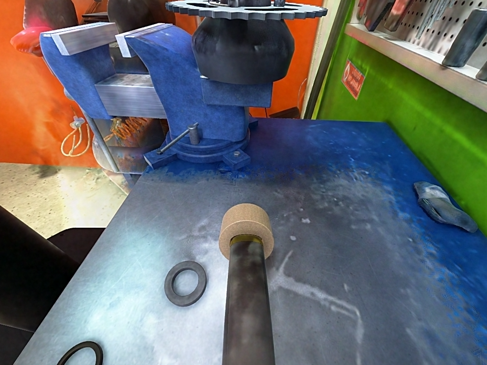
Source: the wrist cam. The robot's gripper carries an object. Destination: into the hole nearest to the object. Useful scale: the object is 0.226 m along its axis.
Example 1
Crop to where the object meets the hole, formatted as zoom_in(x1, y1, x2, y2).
zoom_in(180, 170, 350, 340)
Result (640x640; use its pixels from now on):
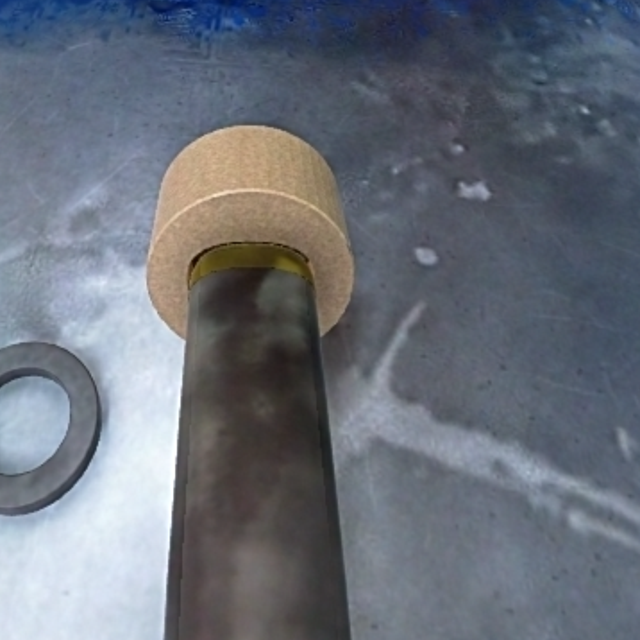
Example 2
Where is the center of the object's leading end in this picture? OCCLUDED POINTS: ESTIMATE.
(251, 272)
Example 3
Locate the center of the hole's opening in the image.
(250, 279)
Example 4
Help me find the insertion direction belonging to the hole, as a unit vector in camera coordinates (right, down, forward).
[0.00, -0.37, 0.93]
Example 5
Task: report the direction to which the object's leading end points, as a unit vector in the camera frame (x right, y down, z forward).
[0.00, -0.38, 0.93]
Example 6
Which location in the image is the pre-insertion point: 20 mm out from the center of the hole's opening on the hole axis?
(251, 338)
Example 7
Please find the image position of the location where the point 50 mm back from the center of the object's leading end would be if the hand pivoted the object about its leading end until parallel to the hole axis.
(255, 447)
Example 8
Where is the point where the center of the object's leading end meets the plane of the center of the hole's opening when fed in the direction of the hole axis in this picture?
(251, 271)
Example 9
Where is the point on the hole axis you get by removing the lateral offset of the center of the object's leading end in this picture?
(250, 280)
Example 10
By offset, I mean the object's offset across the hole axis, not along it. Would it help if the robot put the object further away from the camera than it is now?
Yes
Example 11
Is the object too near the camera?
Yes
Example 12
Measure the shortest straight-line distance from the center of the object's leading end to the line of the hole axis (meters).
0.003 m
